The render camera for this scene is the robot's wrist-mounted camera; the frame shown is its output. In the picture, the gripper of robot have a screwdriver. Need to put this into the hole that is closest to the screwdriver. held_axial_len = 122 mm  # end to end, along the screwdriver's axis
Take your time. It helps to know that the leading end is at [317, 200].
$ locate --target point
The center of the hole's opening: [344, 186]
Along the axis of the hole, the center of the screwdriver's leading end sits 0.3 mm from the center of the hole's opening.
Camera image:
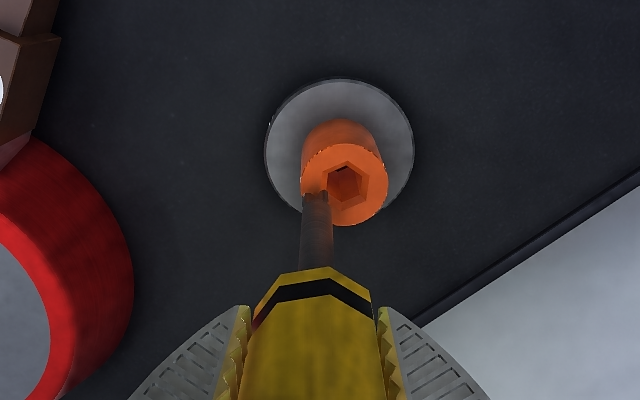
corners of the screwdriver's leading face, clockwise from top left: [303, 191], [326, 187], [330, 209], [307, 213]
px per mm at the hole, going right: 3.2
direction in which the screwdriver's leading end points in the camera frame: [0.00, -0.38, 0.92]
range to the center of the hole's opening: 17.6 cm
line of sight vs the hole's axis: 21°
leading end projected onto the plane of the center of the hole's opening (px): [317, 200]
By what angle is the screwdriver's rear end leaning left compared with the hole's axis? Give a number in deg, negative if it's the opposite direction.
1
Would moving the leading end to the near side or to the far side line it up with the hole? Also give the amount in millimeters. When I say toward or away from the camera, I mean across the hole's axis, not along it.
near side, 3.8 mm
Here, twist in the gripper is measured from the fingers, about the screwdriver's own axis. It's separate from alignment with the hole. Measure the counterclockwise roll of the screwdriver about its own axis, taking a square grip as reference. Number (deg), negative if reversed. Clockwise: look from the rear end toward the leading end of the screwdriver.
11
